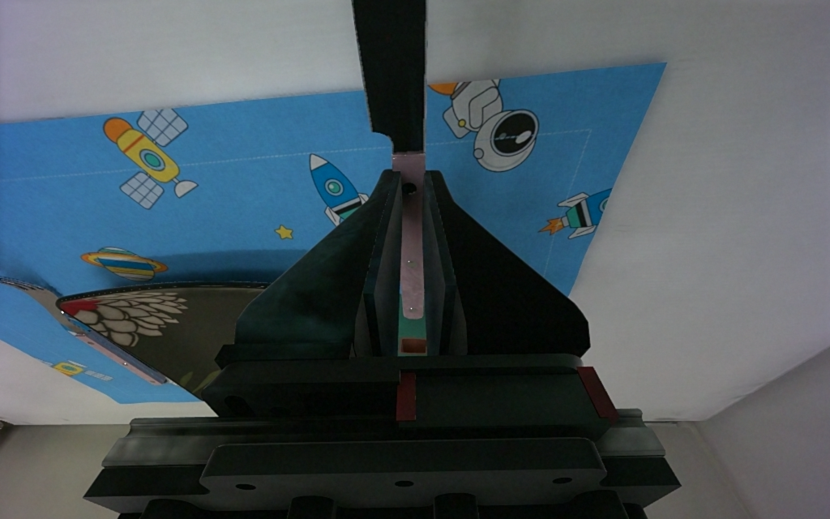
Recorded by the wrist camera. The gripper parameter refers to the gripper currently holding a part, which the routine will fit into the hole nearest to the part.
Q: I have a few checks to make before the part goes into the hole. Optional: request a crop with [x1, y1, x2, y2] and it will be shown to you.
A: [360, 270, 470, 380]
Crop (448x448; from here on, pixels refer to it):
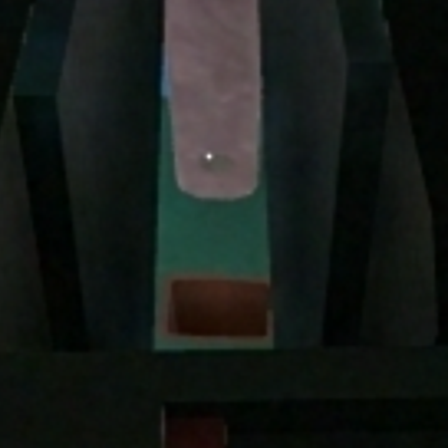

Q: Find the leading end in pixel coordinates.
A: (218, 182)

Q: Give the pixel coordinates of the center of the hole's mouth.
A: (218, 307)

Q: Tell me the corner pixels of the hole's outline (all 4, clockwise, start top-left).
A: (171, 278), (269, 281), (267, 338), (166, 335)

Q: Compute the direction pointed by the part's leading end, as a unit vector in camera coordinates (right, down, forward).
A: [0.01, 0.63, 0.78]

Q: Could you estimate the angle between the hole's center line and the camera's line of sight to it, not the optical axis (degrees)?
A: 31 degrees

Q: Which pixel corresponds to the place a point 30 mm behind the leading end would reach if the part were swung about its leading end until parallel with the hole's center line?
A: (213, 57)

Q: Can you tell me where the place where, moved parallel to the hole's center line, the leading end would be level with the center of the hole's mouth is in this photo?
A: (222, 281)

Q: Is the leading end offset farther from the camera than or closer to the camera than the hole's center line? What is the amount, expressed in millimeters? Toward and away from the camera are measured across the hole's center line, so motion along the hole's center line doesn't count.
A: farther, 5.2 mm

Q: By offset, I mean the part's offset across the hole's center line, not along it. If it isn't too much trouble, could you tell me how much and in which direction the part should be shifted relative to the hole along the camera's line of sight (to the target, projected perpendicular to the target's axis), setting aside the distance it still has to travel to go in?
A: 5.2 mm toward the camera

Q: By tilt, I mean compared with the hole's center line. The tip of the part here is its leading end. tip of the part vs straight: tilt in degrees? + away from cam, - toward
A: +8°

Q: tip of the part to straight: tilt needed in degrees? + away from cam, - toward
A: -8°

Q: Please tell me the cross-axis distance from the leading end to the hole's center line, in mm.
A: 5.3 mm
